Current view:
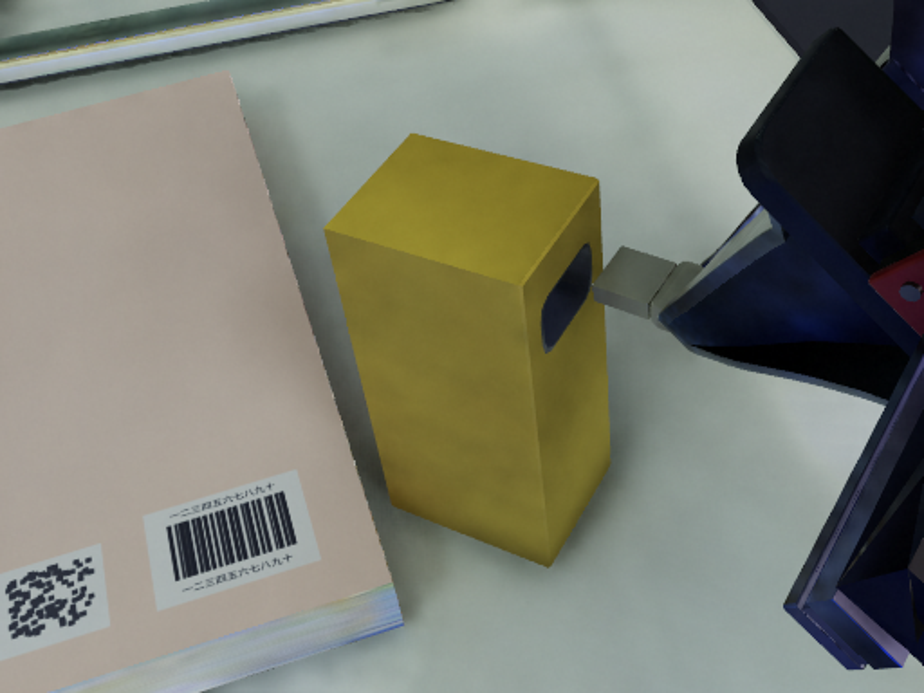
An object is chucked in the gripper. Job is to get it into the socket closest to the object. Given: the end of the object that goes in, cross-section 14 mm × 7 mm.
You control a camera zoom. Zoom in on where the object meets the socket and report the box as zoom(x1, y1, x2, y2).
zoom(430, 110, 710, 390)
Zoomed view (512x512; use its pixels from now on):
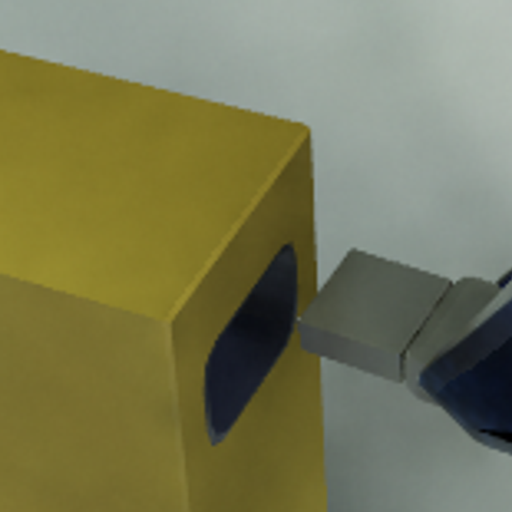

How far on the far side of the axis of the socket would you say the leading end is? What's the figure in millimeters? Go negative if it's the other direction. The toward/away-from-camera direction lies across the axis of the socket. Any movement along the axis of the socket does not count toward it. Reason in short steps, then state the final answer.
Leading end at [324, 297], socket at [252, 343]
Gap along the axis ≈ 4.4 mm
Pushed straight in, it lands at [286, 287]
Its miss has a component of 17.0 px away from the camera
Scale that way ≈ 3.32 px/mm
Offset = 17.0 / 3.32 = 5.1 mm
So: 5.1

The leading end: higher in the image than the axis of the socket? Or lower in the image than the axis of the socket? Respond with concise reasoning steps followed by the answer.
Leading end at [324, 297], socket at [252, 343]
Gap along the axis ≈ 4.4 mm
Pushed straight in, it lands at [286, 287]
Its miss has a component of 63.6 px up in the image
Scale that way ≈ 9.6 px/mm
Offset = 63.6 / 9.6 = 6.6 mm
So: Higher

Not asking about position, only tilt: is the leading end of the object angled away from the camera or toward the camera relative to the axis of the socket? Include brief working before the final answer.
Leading end at [324, 297]
10 mm back along its center line: [411, 326]
If it were straight, that would be at [414, 322]
The difference has a component of 1.6 px toward the camera
At about 2.84 px/mm, that's 1.6 / 2.84 = 0.6 mm
Its rear end leans asin(0.6 / 10) = 3° that way, so its leading end points away from the camera
So: Away

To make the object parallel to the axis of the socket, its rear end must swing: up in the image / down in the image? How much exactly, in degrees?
Up, 3°

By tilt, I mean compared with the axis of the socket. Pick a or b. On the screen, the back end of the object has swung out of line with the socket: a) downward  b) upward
a
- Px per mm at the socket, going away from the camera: 3.4
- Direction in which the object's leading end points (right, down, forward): [-0.83, -0.32, 0.46]
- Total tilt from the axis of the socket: 4°
